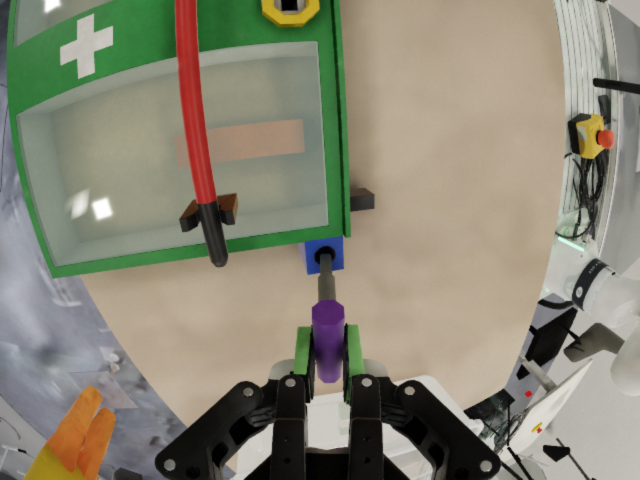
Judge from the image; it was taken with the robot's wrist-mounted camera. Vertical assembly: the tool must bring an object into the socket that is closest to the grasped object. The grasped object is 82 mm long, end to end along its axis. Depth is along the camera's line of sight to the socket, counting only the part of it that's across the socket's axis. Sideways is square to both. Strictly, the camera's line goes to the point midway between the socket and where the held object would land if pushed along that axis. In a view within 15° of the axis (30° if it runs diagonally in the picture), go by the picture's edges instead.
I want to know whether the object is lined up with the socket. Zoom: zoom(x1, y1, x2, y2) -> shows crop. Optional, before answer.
zoom(290, 210, 390, 310)
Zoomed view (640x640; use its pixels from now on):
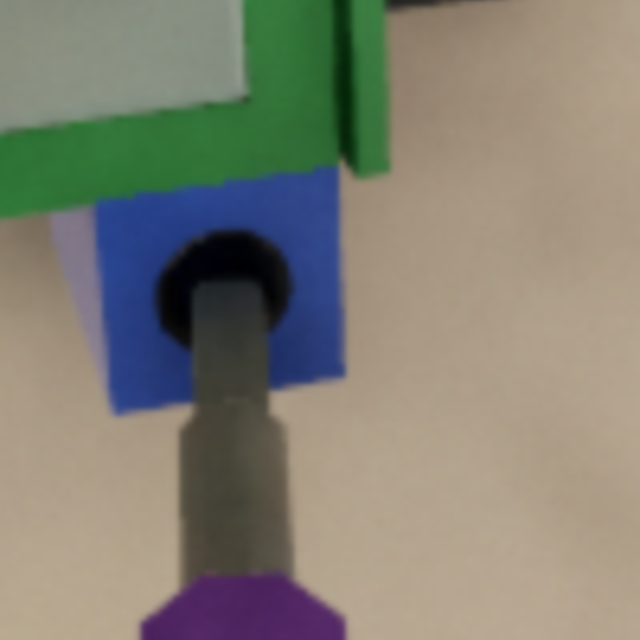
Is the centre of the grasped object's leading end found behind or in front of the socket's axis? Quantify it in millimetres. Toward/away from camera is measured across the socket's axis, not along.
in front, 0.2 mm
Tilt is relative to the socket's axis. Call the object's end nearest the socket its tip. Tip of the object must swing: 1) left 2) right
1
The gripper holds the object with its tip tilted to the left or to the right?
The tip is tilted to the right.
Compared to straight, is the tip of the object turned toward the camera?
Yes
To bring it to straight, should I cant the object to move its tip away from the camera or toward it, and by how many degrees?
Tip away from the camera, 10°
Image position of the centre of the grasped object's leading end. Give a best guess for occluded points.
[227, 298]
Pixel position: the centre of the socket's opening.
[224, 292]
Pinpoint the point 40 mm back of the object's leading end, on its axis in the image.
[237, 577]
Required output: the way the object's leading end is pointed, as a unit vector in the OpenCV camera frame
[-0.01, -0.64, 0.77]
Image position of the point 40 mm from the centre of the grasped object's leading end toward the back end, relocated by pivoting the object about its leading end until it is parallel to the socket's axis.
[324, 488]
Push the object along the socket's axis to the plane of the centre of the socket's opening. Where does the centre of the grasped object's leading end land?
[224, 291]
